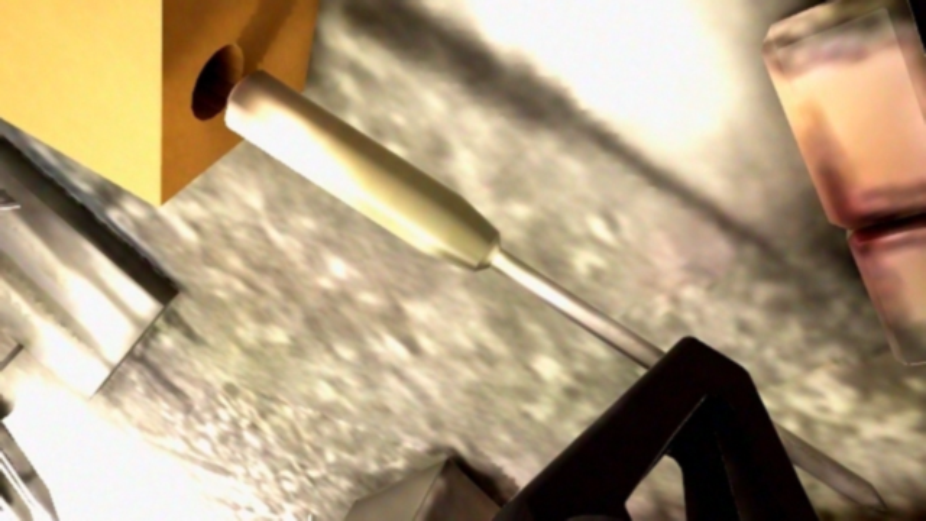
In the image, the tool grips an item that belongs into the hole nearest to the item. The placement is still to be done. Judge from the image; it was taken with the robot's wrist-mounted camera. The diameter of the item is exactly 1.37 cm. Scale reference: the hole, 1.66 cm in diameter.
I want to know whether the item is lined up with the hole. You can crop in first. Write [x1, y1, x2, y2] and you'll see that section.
[120, 0, 480, 360]
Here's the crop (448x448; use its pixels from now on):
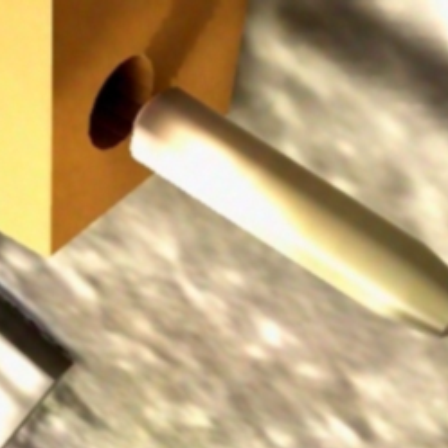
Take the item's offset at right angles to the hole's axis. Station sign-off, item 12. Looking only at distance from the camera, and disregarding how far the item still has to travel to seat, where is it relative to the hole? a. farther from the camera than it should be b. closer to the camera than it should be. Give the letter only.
a
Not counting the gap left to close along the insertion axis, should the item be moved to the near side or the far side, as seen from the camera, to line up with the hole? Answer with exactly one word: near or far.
near
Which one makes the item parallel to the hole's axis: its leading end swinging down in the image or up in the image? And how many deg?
down, 4°
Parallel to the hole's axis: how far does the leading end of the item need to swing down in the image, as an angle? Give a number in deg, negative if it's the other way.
4
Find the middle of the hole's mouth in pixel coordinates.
(122, 103)
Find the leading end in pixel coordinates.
(148, 117)
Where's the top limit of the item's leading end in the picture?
(167, 85)
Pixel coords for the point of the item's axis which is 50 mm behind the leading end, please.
(401, 279)
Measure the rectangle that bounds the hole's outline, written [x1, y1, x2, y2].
[88, 55, 153, 150]
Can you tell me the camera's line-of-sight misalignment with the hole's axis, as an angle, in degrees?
64°
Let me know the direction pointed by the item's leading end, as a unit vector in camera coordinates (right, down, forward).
[-0.84, -0.54, 0.07]
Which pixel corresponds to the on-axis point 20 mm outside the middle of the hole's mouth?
(227, 161)
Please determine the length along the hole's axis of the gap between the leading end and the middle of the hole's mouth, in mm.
3.0 mm
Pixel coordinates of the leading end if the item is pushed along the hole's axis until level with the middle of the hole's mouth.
(132, 108)
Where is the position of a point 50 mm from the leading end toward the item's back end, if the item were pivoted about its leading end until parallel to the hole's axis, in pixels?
(410, 262)
